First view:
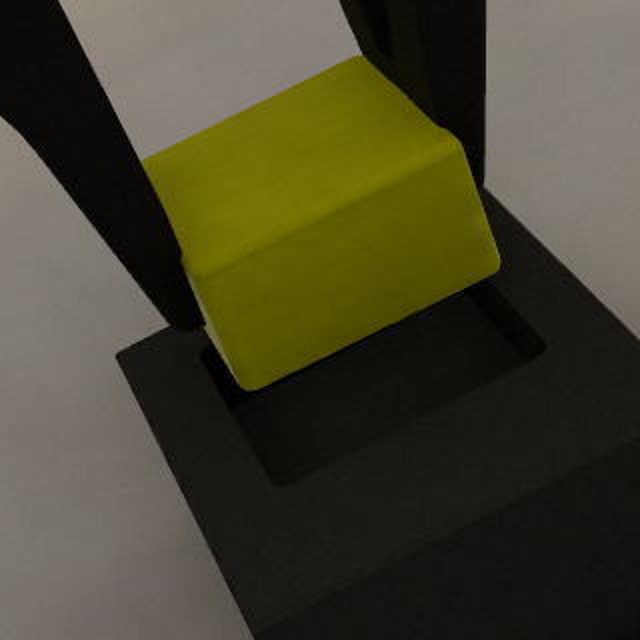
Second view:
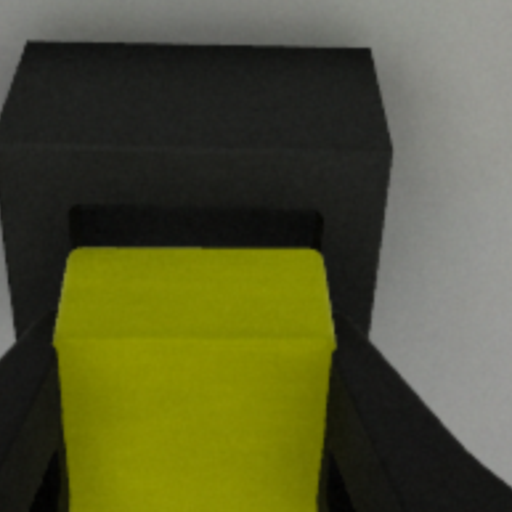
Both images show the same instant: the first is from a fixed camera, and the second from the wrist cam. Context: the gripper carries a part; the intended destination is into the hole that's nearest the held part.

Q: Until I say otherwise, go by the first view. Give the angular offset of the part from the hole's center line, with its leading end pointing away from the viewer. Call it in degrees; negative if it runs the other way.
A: -1
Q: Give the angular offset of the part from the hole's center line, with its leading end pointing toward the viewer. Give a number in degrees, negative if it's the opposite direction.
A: 1
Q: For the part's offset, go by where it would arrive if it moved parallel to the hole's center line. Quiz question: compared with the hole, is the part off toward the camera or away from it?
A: Away from it
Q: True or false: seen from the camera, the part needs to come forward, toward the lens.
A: True
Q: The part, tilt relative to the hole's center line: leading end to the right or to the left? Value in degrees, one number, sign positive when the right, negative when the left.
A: -1
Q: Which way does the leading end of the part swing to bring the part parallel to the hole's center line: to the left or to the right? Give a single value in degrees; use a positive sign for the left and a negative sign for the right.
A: -1
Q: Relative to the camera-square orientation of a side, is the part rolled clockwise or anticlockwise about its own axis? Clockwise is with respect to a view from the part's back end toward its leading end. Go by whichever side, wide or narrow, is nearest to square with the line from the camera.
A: anticlockwise
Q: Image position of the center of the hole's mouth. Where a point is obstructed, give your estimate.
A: [362, 350]
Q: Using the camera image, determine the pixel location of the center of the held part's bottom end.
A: [331, 276]
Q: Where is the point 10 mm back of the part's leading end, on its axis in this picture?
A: [299, 195]
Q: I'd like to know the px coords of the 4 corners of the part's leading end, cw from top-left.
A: [174, 281], [406, 167], [508, 271], [246, 400]
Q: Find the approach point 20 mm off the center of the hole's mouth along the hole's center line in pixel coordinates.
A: [294, 194]
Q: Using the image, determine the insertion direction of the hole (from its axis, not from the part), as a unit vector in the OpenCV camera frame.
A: [0.39, 0.74, 0.55]
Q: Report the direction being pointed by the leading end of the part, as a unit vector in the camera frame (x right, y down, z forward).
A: [0.37, 0.76, 0.53]
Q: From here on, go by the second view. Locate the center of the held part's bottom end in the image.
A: [195, 338]
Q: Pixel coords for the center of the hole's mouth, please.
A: [195, 302]
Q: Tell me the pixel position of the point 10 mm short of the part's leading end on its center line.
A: [194, 405]
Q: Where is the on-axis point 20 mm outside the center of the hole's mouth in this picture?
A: [188, 432]
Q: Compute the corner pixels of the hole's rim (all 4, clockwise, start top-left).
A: [67, 203], [324, 209], [308, 389], [81, 382]
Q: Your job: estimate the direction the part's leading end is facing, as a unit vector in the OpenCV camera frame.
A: [0.00, -0.51, 0.86]
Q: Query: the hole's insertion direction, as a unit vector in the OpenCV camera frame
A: [0.03, -0.53, 0.85]
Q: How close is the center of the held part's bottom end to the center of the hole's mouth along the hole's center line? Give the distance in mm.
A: 8.3 mm
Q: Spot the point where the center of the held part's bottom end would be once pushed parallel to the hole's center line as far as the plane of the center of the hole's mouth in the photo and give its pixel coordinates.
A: [198, 288]
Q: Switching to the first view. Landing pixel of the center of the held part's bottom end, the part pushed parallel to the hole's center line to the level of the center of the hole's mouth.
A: [358, 339]
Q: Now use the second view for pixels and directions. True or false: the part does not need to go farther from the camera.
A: False
